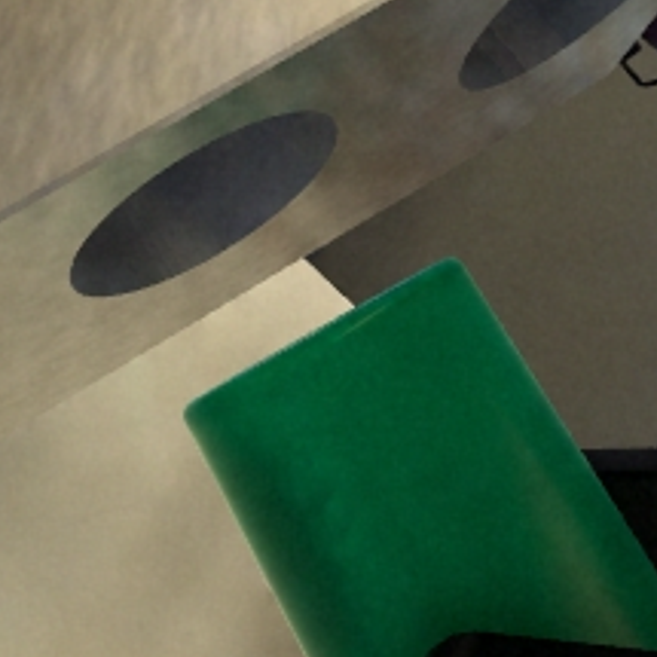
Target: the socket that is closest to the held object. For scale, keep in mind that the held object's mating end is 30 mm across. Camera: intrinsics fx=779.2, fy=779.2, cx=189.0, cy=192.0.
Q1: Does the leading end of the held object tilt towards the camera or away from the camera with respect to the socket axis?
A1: Towards
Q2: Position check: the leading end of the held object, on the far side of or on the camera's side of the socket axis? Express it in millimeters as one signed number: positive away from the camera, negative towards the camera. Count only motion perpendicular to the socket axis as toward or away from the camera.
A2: -1.6
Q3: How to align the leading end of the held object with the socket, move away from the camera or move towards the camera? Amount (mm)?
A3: Away, 1.6 mm
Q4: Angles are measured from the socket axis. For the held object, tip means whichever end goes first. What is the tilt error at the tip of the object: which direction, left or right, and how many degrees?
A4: Right, 3°
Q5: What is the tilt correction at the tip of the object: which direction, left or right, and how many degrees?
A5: Left, 3°
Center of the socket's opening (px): (208, 211)
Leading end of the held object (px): (315, 330)
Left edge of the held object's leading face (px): (179, 407)
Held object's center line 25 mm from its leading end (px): (461, 582)
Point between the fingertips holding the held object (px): (503, 645)
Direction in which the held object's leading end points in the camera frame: [-0.48, -0.85, 0.22]
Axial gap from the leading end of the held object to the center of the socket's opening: 16.4 mm
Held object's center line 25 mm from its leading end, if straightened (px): (480, 586)
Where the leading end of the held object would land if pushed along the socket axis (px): (226, 194)
